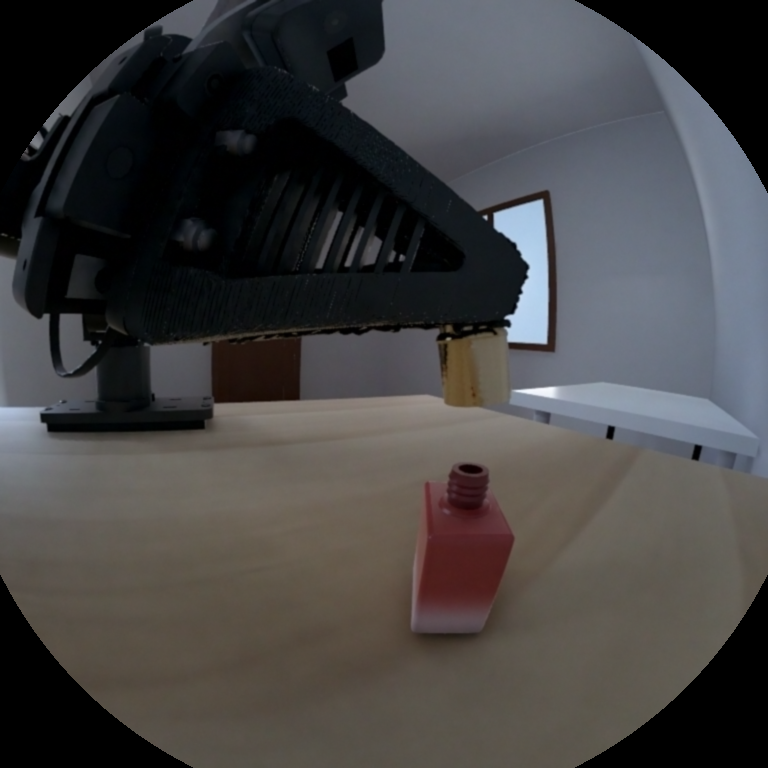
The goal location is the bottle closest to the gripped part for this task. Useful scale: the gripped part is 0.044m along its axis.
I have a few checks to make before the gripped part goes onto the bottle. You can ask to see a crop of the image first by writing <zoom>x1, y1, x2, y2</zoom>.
<zoom>360, 290, 570, 500</zoom>
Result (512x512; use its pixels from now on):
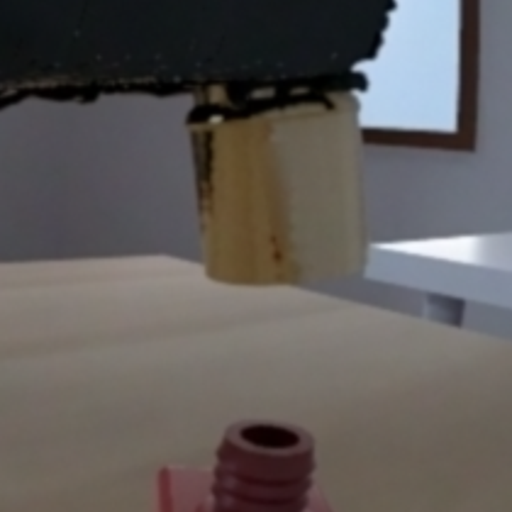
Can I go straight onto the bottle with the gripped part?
No. Tilt the gripped part's upper end 10.0° right and 4.4° to the far side, pivoting on its lower end. Then guide it straight on.
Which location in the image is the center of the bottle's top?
(269, 436)
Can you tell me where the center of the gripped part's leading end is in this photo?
(287, 264)
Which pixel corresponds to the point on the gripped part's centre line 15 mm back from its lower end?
(272, 117)
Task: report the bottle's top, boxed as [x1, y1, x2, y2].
[223, 418, 316, 455]
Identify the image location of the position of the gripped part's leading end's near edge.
(286, 285)
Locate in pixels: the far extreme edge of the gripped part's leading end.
(288, 247)
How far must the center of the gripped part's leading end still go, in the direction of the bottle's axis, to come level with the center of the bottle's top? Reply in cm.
1.87 cm
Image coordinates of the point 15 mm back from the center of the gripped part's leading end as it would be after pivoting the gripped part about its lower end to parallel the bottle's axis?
(299, 116)
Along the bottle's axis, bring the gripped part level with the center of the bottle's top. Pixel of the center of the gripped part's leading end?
(266, 435)
